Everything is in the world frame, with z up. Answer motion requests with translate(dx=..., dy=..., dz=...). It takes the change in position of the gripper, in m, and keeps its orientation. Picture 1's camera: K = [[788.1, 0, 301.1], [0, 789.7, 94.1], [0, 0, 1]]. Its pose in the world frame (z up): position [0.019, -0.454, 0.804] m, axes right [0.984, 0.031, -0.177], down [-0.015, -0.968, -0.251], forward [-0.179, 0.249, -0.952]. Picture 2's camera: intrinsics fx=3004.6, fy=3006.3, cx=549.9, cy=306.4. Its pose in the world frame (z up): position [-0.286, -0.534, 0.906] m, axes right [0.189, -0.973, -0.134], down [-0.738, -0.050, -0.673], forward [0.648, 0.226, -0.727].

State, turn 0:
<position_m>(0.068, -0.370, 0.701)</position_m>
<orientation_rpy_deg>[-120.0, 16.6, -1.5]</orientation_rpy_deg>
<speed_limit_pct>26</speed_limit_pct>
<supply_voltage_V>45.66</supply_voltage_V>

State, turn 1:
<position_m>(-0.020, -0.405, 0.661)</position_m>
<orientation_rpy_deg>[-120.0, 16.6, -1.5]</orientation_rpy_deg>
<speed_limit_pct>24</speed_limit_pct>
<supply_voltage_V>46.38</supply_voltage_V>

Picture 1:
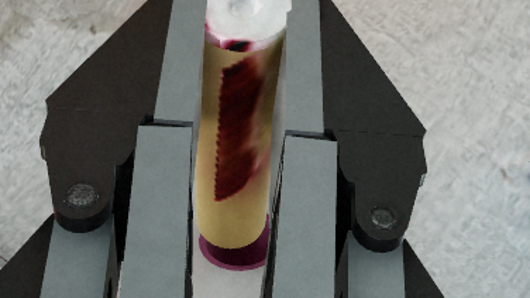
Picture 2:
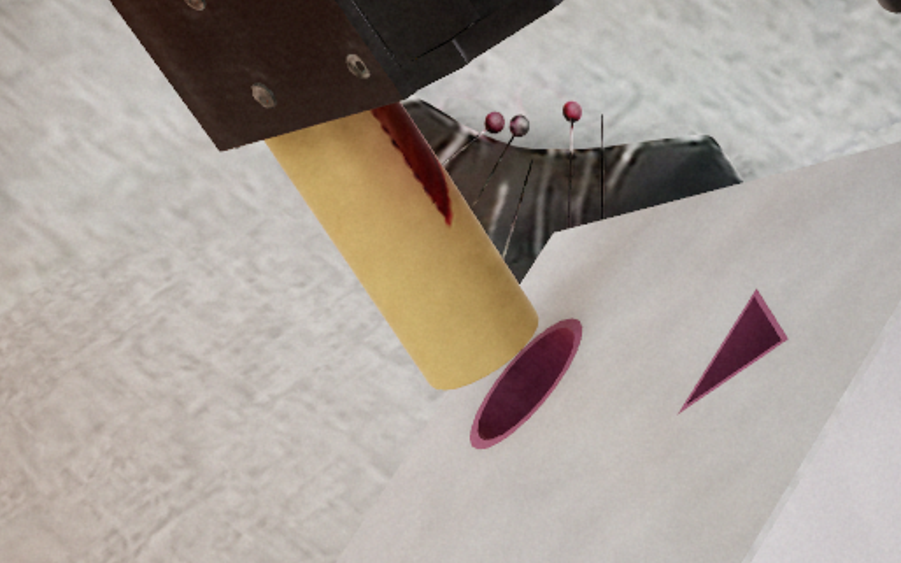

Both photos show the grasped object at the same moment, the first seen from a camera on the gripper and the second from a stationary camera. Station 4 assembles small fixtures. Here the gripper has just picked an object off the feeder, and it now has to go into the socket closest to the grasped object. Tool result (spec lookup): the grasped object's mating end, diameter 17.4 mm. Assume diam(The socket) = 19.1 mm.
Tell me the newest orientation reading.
[-120.0, 16.6, -1.5]

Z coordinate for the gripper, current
0.661

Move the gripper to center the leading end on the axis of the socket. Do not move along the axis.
translate(dx=0.002, dy=0.001, dz=-0.002)

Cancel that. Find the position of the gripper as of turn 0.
(0.068, -0.370, 0.701)
